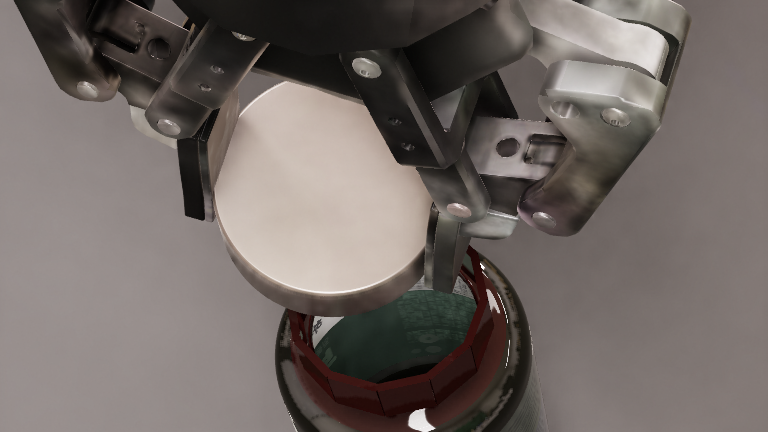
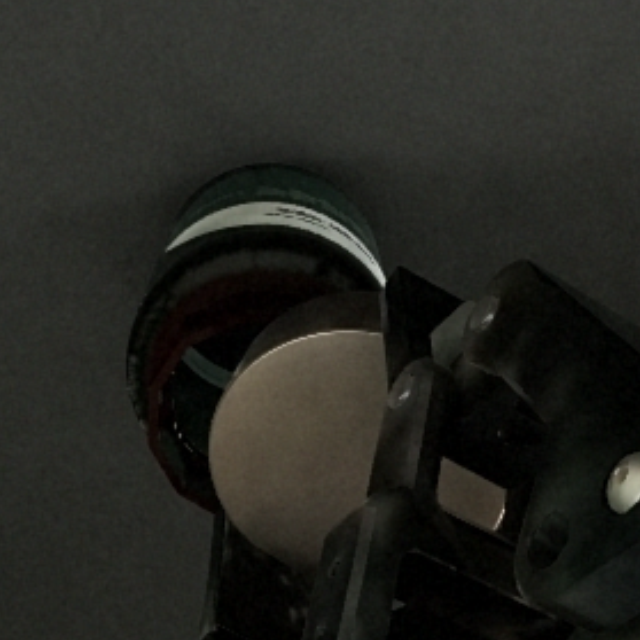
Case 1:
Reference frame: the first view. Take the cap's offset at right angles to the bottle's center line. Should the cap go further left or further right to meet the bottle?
right

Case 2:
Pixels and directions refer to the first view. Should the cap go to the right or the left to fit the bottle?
It should go to the right.

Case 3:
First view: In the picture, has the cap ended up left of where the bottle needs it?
Yes

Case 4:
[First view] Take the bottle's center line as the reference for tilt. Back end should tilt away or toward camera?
away

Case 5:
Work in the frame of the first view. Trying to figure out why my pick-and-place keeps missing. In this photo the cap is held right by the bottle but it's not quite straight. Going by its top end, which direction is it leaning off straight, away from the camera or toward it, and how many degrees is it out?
Toward the camera, 11°

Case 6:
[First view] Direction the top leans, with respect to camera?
Toward the camera.

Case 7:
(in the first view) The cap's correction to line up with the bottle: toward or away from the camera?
Toward

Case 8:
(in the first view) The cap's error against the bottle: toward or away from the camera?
Away

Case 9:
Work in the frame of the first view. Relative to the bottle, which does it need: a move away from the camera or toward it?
toward

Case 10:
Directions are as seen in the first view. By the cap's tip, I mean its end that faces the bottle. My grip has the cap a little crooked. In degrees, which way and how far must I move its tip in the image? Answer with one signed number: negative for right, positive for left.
-4°

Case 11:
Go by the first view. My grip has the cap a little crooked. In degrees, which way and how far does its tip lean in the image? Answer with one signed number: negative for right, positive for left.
4°

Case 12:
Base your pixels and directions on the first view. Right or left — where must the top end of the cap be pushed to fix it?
It must be pushed to the left.
